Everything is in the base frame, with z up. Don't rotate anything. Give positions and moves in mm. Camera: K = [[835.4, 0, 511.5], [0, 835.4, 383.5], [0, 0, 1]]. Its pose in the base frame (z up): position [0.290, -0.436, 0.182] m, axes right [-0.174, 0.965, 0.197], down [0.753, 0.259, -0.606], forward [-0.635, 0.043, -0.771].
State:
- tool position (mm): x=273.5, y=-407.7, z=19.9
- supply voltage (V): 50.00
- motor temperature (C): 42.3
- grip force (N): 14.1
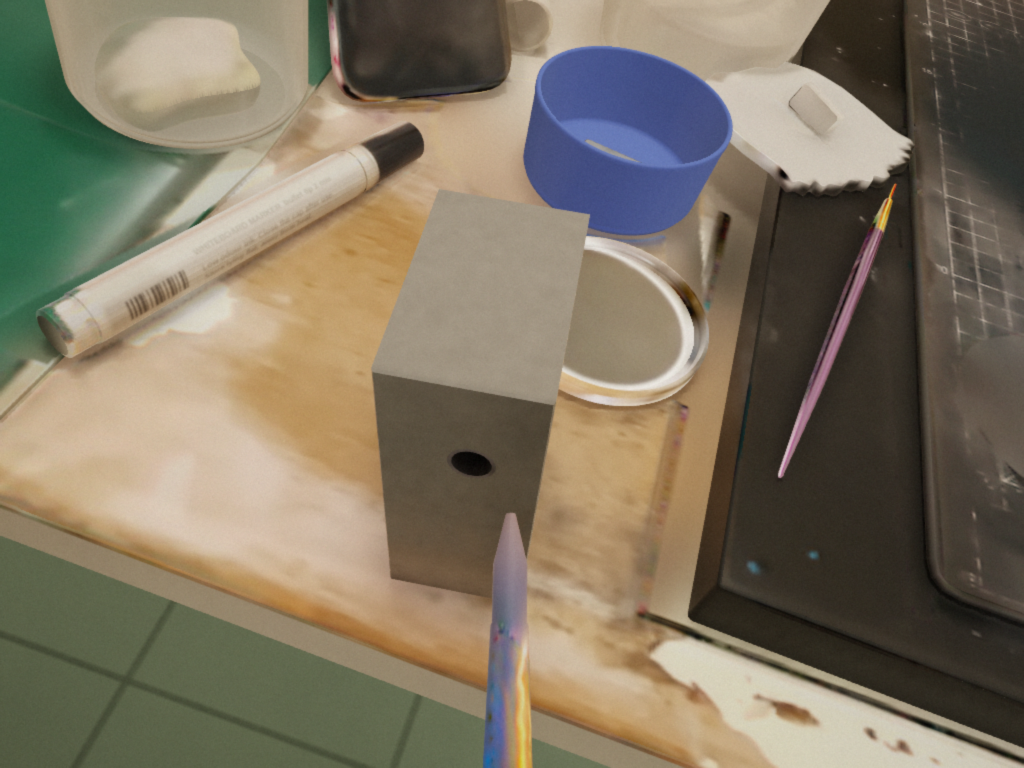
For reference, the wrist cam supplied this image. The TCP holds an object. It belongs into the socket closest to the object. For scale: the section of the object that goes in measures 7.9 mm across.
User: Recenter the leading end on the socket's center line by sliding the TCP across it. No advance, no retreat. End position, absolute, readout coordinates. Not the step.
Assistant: x=273.5, y=-417.8, z=20.8
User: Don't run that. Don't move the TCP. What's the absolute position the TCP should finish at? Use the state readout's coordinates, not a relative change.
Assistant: x=273.5, y=-407.7, z=19.9
